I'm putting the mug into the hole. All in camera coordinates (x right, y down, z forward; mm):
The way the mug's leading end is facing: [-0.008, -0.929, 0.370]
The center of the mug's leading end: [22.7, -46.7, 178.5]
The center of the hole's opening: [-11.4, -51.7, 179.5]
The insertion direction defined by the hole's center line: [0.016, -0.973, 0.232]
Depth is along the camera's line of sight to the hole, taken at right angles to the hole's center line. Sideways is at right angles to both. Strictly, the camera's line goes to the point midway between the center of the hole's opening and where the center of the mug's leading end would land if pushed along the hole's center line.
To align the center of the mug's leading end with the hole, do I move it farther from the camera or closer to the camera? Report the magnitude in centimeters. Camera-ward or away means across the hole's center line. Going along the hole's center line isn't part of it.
Closer, 0.1 cm
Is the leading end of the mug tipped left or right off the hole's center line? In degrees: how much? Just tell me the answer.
Left, 2 degrees
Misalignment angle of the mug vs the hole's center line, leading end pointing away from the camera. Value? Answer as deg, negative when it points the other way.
+8
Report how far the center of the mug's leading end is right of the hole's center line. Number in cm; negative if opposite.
+3.4
